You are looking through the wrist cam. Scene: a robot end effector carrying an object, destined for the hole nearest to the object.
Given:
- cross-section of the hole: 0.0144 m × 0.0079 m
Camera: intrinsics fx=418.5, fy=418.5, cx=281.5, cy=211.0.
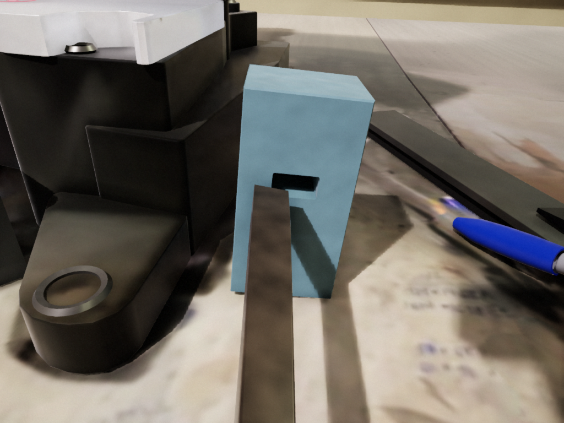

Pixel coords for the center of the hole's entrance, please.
(294, 186)

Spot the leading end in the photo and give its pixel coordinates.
(271, 188)

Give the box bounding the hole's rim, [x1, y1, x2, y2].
[270, 172, 320, 199]

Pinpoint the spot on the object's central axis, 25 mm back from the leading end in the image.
(269, 243)

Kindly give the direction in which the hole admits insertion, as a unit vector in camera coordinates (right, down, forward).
[-0.01, -0.50, 0.86]

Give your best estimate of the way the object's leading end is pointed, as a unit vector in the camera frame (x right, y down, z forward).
[0.00, -0.57, 0.82]

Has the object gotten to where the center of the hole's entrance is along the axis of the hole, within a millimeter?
No

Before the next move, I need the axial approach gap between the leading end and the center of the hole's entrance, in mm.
6.9

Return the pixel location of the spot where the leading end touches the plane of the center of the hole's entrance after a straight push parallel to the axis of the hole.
(271, 178)

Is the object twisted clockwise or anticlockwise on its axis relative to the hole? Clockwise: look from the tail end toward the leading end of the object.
Clockwise

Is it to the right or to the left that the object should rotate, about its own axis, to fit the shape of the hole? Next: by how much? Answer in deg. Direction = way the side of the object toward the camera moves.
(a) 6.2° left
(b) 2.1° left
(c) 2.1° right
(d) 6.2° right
a

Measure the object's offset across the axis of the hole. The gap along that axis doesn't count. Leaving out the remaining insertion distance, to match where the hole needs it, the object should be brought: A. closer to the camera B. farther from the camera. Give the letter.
B

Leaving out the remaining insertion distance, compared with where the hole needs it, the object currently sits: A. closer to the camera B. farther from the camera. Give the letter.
A

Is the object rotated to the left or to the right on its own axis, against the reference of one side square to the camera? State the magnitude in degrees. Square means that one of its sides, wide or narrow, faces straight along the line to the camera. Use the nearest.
10.3° right

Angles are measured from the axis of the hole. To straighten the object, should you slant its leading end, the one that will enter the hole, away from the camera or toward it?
away

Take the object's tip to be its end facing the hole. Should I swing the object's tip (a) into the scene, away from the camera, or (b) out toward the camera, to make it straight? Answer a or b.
a

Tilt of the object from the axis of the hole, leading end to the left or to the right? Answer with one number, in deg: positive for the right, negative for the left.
0.7
